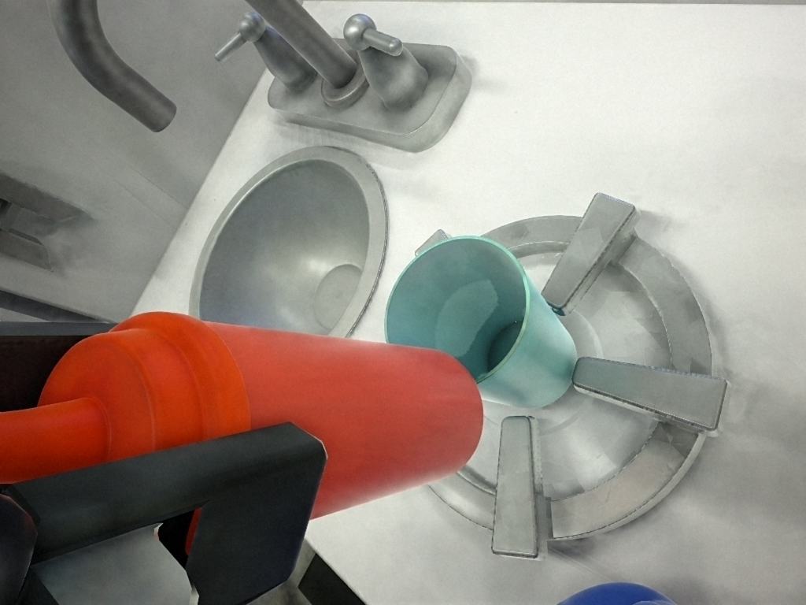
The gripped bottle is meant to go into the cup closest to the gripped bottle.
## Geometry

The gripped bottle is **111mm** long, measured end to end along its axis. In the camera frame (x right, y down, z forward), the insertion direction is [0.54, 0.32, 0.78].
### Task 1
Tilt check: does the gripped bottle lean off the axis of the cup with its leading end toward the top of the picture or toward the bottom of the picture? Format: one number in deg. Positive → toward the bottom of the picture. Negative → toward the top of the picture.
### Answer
-9
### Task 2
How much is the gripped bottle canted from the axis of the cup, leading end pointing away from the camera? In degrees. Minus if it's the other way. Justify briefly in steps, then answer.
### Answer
Leading end at [424, 413]
50 mm back along its center line: [304, 423]
If it were straight, that would be at [296, 373]
The difference has a component of 25.9 px nearer to the camera
At about 3.76 px/mm, that's 25.9 / 3.76 = 6.9 mm
Its back end leans asin(6.9 / 50) = 8° that way, so its leading end points further from the camera
So: 8
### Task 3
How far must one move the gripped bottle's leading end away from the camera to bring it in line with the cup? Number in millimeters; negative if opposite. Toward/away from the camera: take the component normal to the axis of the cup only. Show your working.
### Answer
Leading end at [424, 413], cup at [451, 309]
Gap along the axis ≈ 9.5 mm
Pushed straight in, it lands at [441, 418]
Its miss has a component of 37.6 px nearer to the camera
Scale that way ≈ 2.93 px/mm
Offset = 37.6 / 2.93 = 12.8 mm
So: 12.8
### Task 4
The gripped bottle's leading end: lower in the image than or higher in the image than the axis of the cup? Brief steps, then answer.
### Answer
Leading end at [424, 413], cup at [451, 309]
Gap along the axis ≈ 9.5 mm
Pushed straight in, it lands at [441, 418]
Its miss has a component of 101.9 px toward the bottom of the picture
Scale that way ≈ 3.43 px/mm
Offset = 101.9 / 3.43 = 29.7 mm
So: Lower
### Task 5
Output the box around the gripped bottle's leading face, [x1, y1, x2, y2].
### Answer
[370, 348, 485, 480]
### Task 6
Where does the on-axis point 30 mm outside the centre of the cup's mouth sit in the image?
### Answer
[397, 274]
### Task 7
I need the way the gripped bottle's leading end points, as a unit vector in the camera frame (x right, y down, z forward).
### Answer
[0.49, 0.14, 0.86]
